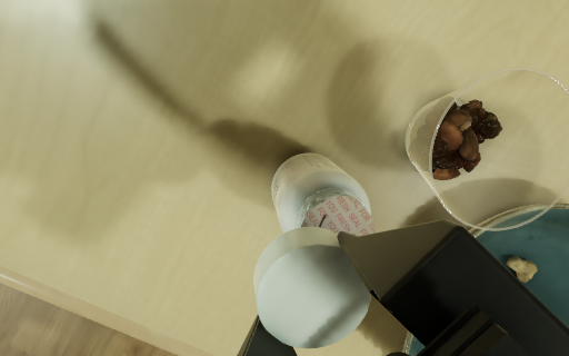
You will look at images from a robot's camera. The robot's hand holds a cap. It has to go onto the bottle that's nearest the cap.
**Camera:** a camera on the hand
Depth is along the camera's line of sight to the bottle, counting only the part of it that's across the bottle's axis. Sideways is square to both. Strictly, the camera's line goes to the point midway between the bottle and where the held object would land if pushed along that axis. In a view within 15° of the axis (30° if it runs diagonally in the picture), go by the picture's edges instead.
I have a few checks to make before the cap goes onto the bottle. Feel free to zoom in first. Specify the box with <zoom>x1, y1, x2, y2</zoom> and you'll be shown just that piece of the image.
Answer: <zoom>180, 106, 430, 356</zoom>
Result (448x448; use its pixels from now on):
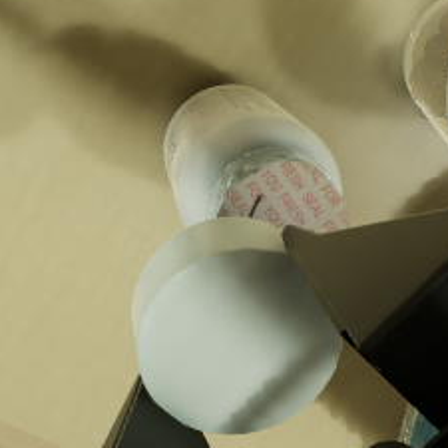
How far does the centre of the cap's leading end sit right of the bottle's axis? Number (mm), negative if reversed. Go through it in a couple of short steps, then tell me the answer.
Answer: Leading end at (227, 305), bottle at (285, 229)
Gap along the axis ≈ 22.7 mm
Pushed straight on, it lands at (212, 263)
Its miss has a component of 79.7 px left
Scale that way ≈ 3.75 px/mm
Offset = 79.7 / 3.75 = 21.3 mm
Answer: -21.3
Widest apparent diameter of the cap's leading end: 190 px
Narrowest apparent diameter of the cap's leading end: 168 px
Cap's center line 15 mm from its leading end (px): (240, 340)
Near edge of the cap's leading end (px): (185, 227)
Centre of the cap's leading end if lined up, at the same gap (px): (310, 266)
